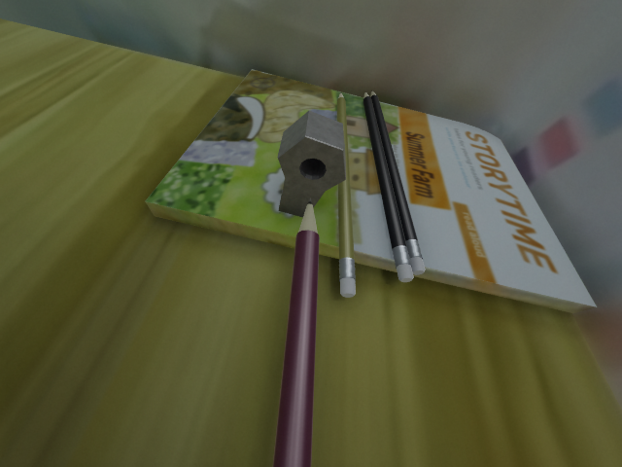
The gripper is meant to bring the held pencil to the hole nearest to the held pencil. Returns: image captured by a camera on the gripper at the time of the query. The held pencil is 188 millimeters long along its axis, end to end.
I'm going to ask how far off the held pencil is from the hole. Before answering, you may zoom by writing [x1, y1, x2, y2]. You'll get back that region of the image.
[210, 70, 410, 270]
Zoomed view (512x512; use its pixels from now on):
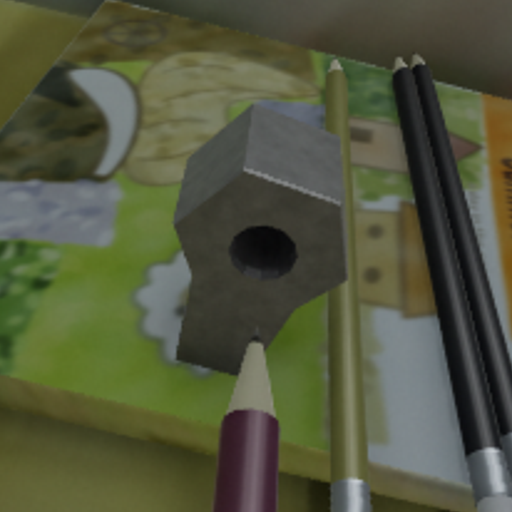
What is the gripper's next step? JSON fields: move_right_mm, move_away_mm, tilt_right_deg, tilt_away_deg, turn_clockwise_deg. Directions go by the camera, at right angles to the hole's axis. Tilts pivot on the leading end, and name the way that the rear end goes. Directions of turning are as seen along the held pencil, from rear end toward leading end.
{"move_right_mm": -0.2, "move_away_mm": 3.7, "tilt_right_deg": -1, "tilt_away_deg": -1, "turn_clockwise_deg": 0}
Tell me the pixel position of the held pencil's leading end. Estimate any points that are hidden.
(257, 325)
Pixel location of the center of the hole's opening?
(263, 254)
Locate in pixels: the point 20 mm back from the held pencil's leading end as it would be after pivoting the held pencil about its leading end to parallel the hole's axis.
(245, 444)
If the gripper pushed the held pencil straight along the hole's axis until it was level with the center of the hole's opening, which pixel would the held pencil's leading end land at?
(265, 235)
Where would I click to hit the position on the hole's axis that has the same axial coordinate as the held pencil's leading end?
(254, 342)
